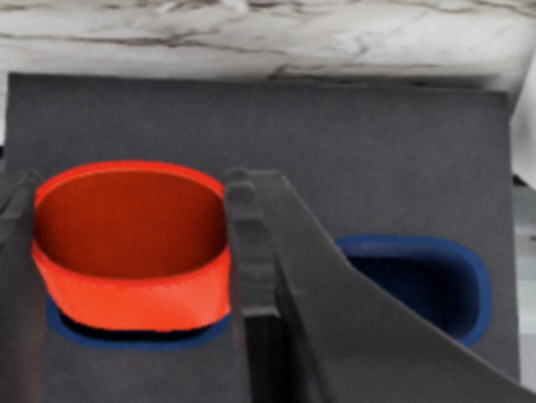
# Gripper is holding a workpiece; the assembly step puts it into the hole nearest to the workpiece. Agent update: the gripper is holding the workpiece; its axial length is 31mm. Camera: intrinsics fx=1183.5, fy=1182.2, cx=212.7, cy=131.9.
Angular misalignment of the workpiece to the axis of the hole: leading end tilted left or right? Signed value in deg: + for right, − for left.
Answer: +5

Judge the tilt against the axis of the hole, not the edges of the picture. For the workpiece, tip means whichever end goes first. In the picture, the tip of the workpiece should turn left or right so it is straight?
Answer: left

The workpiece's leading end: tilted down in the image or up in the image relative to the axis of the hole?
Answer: down

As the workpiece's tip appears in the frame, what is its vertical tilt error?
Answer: Tip tilted down

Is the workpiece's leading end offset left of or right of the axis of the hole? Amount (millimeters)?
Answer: right, 0.5 mm

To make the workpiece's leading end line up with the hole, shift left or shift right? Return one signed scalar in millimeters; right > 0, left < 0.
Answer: -0.5
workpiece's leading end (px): [146, 271]
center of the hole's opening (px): [138, 288]
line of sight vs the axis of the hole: 6 degrees

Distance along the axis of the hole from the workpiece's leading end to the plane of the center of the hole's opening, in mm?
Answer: Can't tell exactly from nearly end-on: about 13 to 34 mm. A look from the side would help.
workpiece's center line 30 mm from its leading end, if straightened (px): [153, 242]
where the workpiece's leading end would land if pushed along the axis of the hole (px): [142, 289]
